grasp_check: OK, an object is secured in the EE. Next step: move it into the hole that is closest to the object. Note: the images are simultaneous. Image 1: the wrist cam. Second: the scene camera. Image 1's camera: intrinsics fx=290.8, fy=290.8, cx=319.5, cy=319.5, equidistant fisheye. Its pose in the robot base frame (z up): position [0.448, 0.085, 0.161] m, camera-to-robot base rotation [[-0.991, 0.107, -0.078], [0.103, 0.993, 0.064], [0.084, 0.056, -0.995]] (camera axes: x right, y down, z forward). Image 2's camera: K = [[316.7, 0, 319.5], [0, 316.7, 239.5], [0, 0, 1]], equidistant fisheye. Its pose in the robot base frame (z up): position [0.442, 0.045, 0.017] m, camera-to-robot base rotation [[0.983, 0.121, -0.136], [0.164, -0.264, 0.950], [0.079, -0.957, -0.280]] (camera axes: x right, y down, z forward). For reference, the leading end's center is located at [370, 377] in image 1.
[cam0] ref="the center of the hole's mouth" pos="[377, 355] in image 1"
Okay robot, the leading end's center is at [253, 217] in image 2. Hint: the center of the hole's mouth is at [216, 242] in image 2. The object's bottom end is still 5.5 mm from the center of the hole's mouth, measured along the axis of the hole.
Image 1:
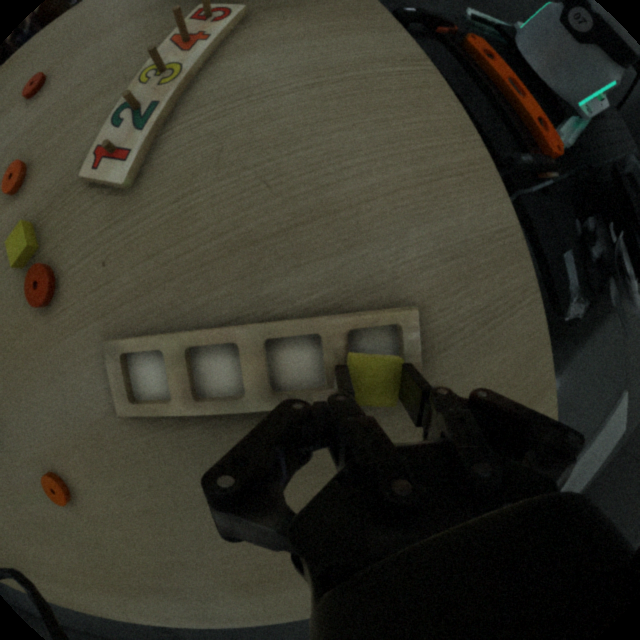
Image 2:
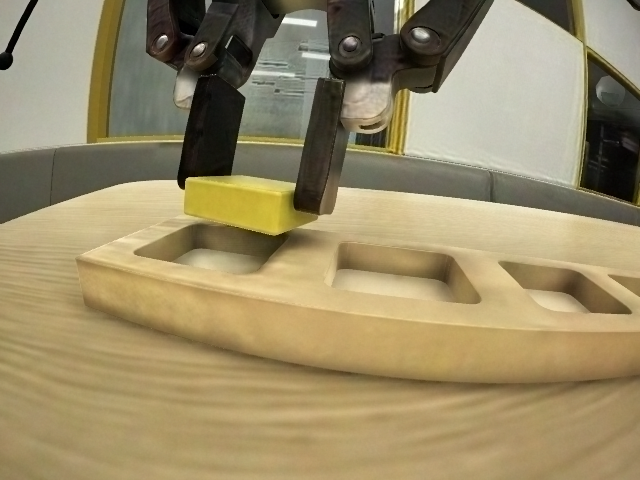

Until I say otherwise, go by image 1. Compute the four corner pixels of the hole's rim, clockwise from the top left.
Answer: [346, 329], [402, 323], [405, 378], [351, 387]

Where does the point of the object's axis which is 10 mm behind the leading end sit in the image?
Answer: [374, 382]

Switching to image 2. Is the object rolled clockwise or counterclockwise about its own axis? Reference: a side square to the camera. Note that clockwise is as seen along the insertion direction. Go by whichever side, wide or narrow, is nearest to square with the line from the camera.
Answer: clockwise

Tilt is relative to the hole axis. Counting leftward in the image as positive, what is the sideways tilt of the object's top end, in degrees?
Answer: -4°

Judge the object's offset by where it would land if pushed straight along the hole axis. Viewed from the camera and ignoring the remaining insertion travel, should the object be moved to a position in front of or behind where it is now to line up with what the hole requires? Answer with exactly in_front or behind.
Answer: in_front

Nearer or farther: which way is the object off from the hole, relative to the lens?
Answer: Farther

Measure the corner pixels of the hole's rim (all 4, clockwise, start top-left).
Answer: [126, 253], [195, 222], [292, 234], [251, 276]

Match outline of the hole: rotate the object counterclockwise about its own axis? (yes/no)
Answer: yes

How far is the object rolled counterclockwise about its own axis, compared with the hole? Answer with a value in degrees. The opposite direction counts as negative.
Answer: -11

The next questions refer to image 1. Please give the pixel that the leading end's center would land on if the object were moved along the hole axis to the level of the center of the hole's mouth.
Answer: [368, 375]

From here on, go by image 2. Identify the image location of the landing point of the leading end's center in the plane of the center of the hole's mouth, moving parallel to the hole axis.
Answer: [252, 234]

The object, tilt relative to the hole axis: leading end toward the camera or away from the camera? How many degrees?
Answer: toward, 1 degree

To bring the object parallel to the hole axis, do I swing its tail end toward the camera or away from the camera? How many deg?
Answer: toward, 1 degree

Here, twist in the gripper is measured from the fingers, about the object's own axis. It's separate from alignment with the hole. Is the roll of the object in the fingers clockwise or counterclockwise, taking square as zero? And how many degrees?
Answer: clockwise, 6 degrees

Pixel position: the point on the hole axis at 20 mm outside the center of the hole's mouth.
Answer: [216, 171]

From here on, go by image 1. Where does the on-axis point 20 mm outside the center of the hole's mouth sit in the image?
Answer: [387, 361]

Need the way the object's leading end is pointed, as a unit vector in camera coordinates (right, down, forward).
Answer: [-0.04, -0.10, 0.99]

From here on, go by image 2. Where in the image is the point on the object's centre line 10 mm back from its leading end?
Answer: [256, 184]

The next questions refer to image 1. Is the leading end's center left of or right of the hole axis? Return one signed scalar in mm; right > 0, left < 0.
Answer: -5.4

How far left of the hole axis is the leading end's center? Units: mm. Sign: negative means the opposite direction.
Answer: 5.4

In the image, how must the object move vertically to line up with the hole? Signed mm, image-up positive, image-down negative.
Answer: +12.5 mm

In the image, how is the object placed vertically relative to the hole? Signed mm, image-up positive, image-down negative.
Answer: -12.5 mm

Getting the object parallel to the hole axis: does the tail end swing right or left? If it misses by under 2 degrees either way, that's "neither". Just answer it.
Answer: right

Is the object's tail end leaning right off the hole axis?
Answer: no
